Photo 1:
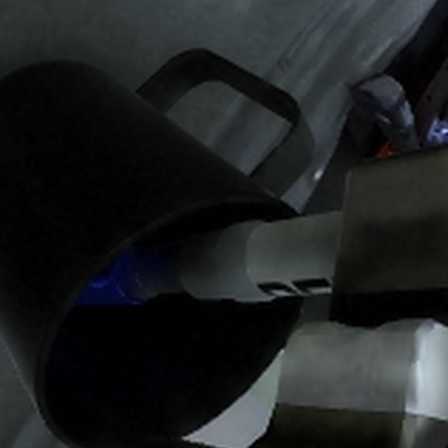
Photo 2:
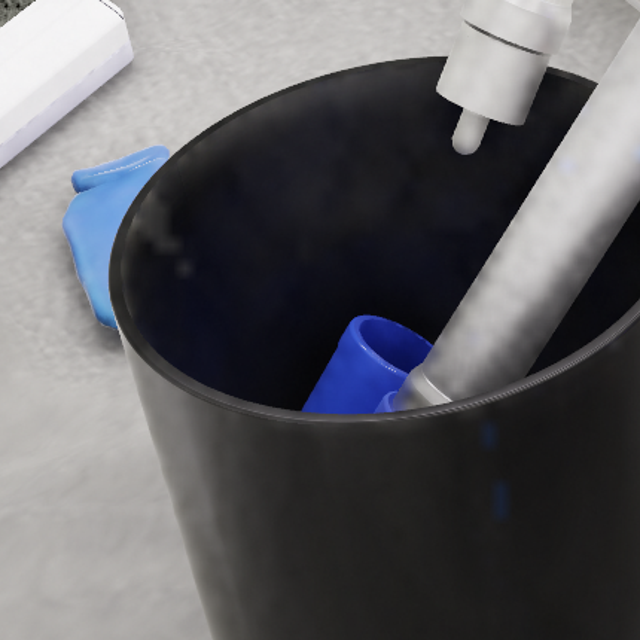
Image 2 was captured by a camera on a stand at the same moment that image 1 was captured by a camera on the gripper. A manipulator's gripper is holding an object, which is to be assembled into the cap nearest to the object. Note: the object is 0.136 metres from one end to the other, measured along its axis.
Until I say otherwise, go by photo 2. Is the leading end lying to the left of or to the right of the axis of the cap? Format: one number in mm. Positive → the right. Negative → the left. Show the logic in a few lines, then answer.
Leading end at (460, 153), cap at (402, 349)
Gap along the axis ≈ 31.5 mm
Pushed straight in, it lands at (358, 325)
Its miss has a component of 50.6 px to the left
Scale that way ≈ 6.63 px/mm
Offset = 50.6 / 6.63 = 7.6 mm
Answer: -7.6
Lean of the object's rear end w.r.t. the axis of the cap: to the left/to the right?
left
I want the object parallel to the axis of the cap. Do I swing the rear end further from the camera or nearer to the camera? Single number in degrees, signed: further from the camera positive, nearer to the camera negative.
-7
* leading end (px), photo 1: (178, 268)
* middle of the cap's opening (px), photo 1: (95, 252)
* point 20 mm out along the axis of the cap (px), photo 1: (152, 247)
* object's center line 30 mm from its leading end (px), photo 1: (288, 257)
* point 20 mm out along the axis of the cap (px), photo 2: (467, 242)
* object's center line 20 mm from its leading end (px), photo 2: (512, 26)
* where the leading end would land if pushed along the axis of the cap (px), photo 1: (81, 273)
